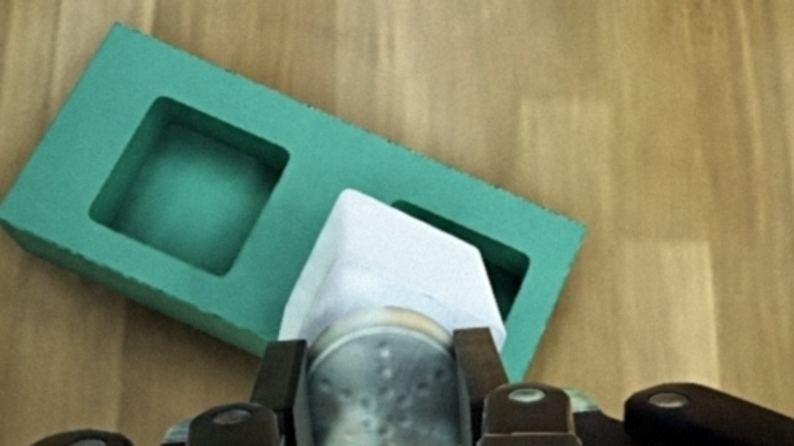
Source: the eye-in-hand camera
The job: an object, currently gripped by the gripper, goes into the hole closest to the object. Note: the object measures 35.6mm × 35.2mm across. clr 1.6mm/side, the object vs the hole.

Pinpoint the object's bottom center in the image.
[381, 281]

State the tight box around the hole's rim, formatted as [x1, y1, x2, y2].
[329, 196, 534, 391]

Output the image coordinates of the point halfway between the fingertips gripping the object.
[384, 387]

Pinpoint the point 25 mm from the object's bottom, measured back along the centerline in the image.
[383, 321]

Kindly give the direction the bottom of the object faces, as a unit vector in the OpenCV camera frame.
[-0.07, -0.37, 0.93]

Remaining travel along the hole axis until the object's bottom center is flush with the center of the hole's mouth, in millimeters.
15 mm

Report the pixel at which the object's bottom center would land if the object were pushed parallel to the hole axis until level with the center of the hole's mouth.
[381, 301]

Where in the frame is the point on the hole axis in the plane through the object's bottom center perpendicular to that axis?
[437, 271]

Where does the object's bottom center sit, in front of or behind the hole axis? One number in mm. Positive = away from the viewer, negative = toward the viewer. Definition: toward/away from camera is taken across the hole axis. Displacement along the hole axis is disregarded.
-4

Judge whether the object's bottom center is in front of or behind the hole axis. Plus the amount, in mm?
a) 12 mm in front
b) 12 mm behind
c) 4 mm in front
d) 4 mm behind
c

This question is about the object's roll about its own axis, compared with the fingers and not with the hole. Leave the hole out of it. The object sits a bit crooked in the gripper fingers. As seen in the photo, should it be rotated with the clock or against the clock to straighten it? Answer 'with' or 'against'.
against

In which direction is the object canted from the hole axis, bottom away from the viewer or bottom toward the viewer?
away

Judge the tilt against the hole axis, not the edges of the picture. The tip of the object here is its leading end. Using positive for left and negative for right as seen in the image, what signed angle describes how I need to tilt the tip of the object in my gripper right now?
-4°

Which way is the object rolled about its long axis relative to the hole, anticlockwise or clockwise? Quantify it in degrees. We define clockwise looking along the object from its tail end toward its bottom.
1 degree clockwise

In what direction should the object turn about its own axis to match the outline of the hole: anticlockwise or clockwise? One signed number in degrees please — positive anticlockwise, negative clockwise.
1

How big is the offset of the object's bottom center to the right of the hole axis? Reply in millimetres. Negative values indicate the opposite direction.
-13

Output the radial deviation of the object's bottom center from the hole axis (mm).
13
